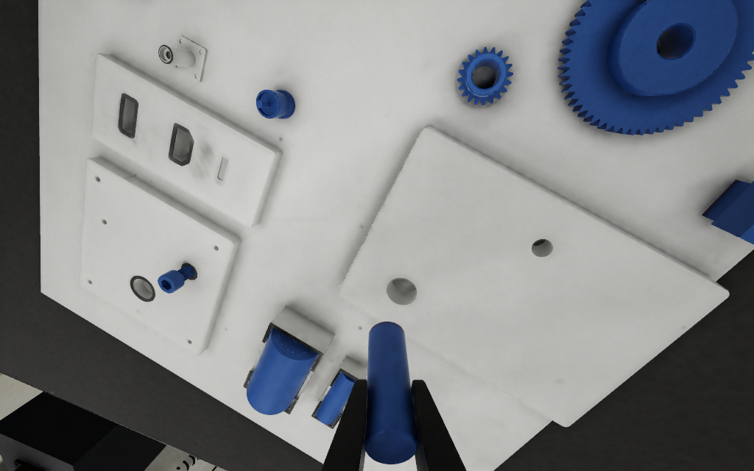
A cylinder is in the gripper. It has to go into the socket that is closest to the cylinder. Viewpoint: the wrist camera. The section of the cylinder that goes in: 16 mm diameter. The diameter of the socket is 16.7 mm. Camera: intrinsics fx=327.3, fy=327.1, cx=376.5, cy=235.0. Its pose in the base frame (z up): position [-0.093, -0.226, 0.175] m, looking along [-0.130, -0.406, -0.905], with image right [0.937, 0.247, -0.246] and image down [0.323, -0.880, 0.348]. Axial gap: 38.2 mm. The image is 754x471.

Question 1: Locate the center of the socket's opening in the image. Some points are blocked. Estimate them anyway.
[401, 291]
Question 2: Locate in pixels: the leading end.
[386, 335]
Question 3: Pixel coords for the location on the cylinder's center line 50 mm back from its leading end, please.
[391, 447]
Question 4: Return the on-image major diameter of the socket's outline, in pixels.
31 px
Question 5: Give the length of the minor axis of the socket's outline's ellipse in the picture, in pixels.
26 px
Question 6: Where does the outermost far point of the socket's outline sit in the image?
[397, 303]
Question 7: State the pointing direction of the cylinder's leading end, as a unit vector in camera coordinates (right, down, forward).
[0.00, -0.40, 0.92]
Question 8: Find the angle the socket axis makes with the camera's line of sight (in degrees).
32°
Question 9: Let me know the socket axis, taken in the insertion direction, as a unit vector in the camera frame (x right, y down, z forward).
[0.25, -0.35, 0.90]
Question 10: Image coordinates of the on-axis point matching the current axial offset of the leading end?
[386, 335]
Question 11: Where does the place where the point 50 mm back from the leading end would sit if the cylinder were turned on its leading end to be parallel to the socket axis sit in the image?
[350, 437]
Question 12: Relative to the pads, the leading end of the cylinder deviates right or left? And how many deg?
0°
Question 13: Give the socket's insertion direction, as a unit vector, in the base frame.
[0.00, 0.00, -1.00]
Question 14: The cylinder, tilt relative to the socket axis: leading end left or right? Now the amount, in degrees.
left, 15°
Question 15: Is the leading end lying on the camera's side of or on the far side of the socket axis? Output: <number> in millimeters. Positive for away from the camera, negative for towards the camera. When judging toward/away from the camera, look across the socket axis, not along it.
-0.1
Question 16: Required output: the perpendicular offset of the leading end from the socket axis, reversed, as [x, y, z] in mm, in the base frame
[-0.2, -0.1, 0.0]
